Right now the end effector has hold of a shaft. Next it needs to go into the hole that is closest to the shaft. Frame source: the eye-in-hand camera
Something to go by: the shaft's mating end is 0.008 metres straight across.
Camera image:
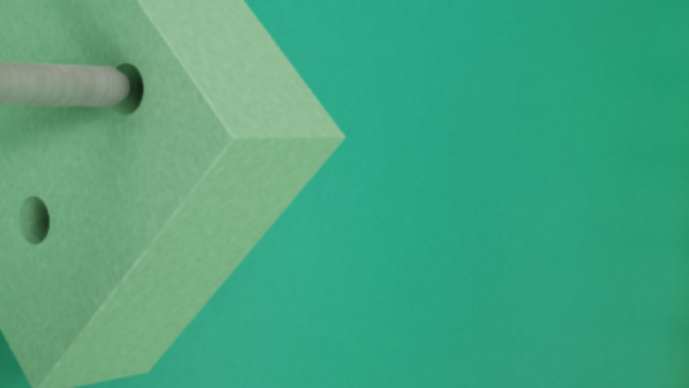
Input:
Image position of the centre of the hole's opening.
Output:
(125, 89)
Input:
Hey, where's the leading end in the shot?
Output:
(119, 86)
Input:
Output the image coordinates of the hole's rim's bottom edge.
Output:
(124, 115)
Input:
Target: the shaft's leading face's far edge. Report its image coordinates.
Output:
(106, 86)
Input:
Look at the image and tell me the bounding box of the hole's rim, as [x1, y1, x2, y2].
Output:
[108, 63, 143, 115]
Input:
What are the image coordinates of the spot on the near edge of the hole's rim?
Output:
(143, 89)
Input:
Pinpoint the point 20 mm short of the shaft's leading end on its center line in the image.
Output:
(53, 85)
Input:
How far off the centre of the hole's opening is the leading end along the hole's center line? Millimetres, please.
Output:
2.3 mm
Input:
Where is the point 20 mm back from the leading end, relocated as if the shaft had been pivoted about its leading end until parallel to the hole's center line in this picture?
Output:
(41, 84)
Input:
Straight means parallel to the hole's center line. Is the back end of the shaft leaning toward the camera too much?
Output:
Yes
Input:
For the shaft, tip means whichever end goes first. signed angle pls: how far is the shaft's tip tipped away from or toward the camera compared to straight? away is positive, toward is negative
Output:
+9°
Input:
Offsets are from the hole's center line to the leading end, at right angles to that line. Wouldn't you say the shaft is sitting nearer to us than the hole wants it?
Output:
Yes
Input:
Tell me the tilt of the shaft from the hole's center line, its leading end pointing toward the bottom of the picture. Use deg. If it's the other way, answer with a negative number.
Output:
0
